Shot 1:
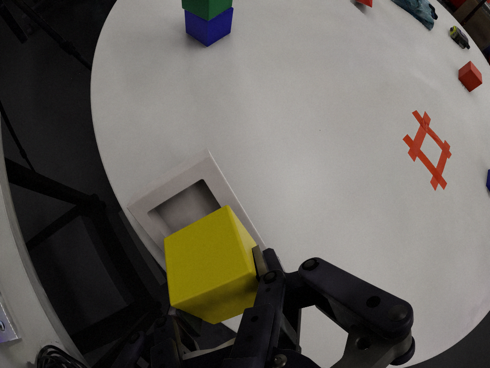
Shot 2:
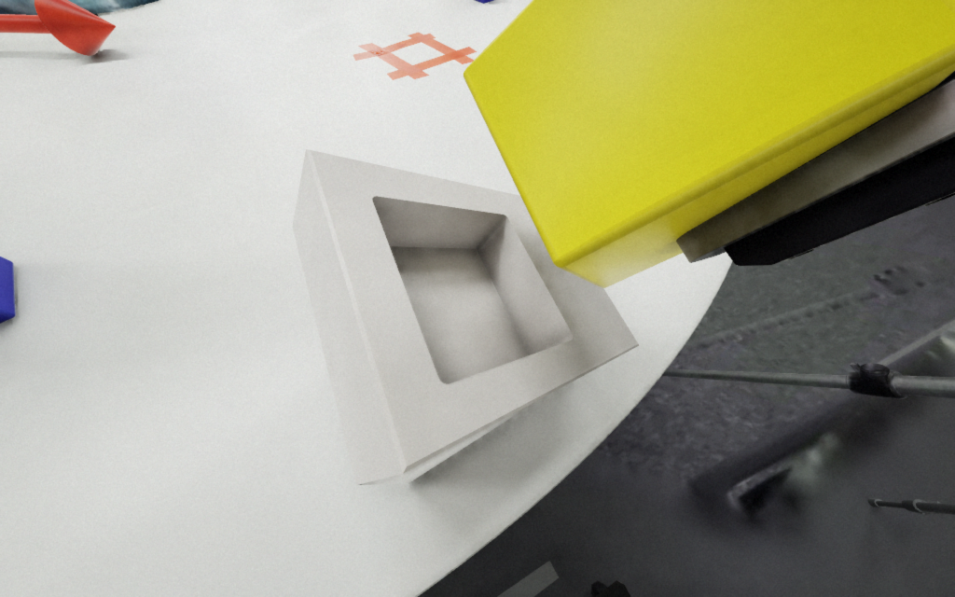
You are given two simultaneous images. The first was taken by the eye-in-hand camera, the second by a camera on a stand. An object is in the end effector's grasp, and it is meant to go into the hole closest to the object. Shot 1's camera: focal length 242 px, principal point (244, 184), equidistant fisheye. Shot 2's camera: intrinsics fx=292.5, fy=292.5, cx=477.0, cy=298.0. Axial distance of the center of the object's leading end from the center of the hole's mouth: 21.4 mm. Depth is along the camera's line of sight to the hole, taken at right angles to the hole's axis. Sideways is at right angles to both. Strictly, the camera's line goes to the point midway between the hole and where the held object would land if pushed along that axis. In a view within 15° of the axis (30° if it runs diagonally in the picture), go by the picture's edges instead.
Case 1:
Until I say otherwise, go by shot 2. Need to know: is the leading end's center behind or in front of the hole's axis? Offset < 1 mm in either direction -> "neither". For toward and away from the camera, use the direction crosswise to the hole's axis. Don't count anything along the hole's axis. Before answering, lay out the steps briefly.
Shot 2: leading end at (543, 201), hole at (483, 274)
Shot 1: leading end at (212, 241), hole at (192, 222)
Let g be the gap along the axis, d the offset away from shot 2's camera, and s the offset to the right in shot 2
s ≈ -2.5 mm
In shot 2 it looks 25.2 mm out along the axis: 0.78 g + 0.62 d + 0.01 s = 25.2
In shot 1 it looks 13.0 mm across the axis (right is positive): 0.86 d - 0.51 s = 13.0
Solving: g = 21.5 mm, d = 13.6 mm
Answer: behind
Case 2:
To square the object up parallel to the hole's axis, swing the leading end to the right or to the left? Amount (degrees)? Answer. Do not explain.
13° right
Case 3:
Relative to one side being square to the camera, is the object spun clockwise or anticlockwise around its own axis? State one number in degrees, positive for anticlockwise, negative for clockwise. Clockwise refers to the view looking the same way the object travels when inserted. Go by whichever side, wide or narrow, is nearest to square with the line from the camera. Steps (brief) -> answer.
Across its leading end, its midline runs from (508, 131) to (585, 283)
Square to the camera, that would run from (493, 116) to (589, 278)
So it's rolled about 27° clockwise
Answer: -27
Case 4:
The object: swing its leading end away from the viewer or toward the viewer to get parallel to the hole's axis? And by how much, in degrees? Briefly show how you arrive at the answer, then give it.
If it were straight, the object would be seen about 69° from end-on
It's seen about 83° from end-on
Its tail end leans 83 - 69 = 14° away from the viewer, so its leading end points toward the viewer
Answer: 14° away
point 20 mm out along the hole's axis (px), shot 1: (193, 235)
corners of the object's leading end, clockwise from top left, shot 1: (162, 238), (227, 203), (255, 242), (200, 269)
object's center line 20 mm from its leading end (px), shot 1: (218, 264)
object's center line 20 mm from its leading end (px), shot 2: (618, 151)
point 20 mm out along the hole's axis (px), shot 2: (531, 228)
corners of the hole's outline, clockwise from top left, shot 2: (370, 195), (506, 214), (574, 338), (441, 386)
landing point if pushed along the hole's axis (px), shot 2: (496, 249)
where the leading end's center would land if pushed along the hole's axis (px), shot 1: (209, 226)
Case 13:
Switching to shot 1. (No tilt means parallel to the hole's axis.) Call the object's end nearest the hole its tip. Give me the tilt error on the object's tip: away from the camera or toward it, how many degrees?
Toward the camera, 18°
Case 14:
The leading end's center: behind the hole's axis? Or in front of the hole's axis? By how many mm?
5.8 mm behind
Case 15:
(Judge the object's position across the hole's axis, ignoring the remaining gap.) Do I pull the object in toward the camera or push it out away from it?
Pull it in toward the camera, 5.8 mm.
